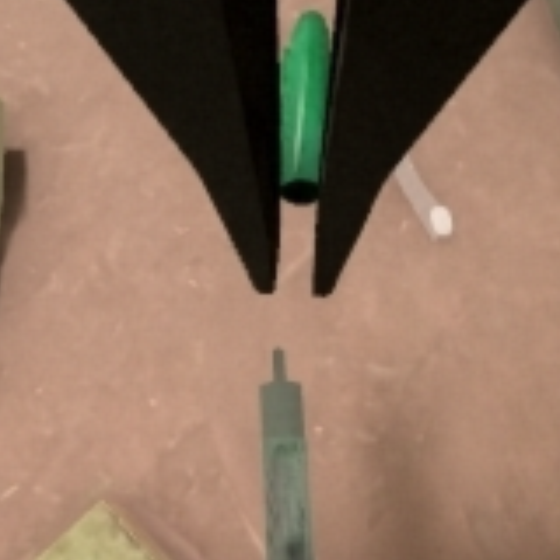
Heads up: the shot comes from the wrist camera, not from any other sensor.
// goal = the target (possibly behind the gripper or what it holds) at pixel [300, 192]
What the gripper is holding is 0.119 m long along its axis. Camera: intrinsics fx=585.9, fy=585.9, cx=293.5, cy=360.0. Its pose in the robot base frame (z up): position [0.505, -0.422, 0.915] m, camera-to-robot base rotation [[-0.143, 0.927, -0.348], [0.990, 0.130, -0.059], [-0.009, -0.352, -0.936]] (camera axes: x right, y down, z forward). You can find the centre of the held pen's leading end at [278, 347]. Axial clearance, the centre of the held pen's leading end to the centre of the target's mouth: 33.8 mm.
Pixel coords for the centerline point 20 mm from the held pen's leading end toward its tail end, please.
[284, 462]

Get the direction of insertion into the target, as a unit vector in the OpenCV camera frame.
[0.06, -0.93, 0.35]

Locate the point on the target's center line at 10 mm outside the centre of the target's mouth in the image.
[297, 236]

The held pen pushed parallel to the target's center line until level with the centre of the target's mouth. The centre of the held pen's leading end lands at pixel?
[289, 186]

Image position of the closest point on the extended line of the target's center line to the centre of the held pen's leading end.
[290, 352]

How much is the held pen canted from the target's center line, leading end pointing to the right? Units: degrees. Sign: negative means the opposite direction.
-7

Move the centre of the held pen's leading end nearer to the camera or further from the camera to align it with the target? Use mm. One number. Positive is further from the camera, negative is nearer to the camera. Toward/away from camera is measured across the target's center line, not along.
1.5

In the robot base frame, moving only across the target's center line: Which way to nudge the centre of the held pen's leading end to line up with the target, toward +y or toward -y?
+y

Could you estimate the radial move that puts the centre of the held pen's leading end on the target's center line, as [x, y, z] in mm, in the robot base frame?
[-0.2, 2.1, -1.6]

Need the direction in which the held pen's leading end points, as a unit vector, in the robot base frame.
[-0.98, -0.20, 0.01]

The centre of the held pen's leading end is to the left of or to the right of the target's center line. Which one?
Left

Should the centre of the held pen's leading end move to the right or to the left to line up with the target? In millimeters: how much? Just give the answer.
2.1 mm right

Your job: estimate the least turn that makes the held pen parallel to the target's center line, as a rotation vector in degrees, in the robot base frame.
[0, -1, -7]

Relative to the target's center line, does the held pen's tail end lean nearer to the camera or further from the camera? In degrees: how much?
0°
